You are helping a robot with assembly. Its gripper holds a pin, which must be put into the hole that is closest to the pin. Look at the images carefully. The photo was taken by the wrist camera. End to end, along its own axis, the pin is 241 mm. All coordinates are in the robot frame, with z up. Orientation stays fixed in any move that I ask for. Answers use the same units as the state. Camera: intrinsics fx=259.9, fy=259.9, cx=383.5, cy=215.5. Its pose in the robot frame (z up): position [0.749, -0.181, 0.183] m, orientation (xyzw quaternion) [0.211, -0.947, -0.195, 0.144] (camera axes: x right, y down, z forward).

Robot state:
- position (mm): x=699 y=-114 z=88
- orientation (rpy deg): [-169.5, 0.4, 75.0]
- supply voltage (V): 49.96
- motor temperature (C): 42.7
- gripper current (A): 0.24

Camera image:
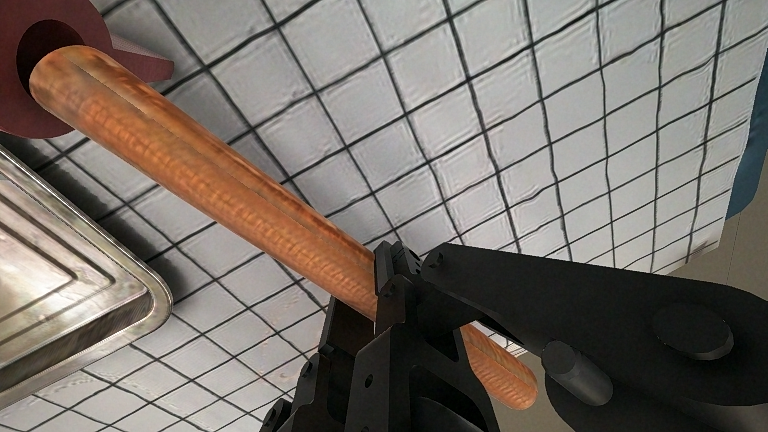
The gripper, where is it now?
x=699 y=-114 z=88

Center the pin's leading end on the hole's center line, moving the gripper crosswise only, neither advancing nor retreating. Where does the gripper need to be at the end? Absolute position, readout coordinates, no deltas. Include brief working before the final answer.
Now at x=699 y=-114 z=88
Move by x=0 y=0 z=-4
x: 699 + 0 = 699
y: -114 + 0 = -114
z: 88 - 4 = 84
So: x=699 y=-114 z=84
